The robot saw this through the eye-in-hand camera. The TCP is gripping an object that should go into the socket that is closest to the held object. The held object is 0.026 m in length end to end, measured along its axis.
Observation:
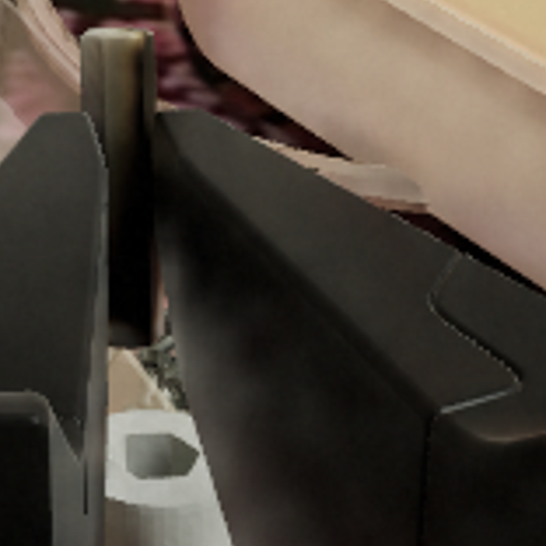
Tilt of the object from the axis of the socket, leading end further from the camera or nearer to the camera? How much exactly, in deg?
5 deg nearer
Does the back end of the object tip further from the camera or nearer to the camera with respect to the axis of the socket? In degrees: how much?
5 deg further
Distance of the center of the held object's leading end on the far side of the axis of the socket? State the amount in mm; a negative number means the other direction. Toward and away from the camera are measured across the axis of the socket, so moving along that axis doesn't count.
-1.7
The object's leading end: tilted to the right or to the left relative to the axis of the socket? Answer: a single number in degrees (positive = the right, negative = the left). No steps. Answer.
0
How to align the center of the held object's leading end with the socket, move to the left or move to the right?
right
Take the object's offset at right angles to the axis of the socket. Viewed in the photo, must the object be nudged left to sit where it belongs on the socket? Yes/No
No
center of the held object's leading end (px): x=127, y=338
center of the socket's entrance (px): x=154, y=455
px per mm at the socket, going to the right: 11.7
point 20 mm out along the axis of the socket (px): x=147, y=230
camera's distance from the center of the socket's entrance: 12.3 cm
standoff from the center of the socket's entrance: 11.2 mm
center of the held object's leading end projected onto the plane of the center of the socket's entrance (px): x=131, y=464
